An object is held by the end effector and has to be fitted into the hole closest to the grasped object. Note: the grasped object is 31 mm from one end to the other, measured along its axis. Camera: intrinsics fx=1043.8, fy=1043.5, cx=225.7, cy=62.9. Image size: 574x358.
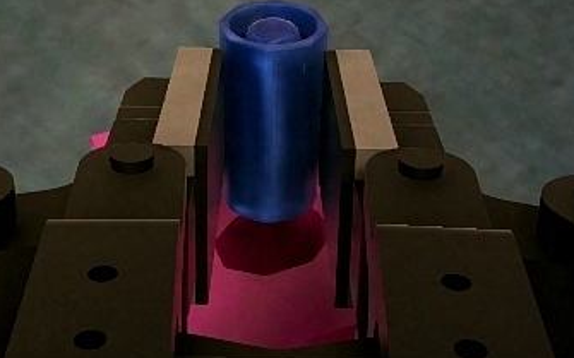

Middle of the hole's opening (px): [272, 238]
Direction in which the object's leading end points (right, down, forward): [0.00, 0.87, 0.48]
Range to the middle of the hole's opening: 18.4 cm
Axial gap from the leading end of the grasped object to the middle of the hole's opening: 13.2 mm
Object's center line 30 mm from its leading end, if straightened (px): [235, 26]
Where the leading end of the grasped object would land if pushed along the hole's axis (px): [282, 260]
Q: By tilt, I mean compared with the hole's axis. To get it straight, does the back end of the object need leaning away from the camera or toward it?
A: Away from the camera
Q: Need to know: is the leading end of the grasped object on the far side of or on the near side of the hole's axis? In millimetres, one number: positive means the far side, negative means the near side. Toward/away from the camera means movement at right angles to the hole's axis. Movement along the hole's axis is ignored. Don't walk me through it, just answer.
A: -7.0
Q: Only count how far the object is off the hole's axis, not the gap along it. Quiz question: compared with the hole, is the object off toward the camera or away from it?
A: Toward it
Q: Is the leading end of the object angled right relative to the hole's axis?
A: No
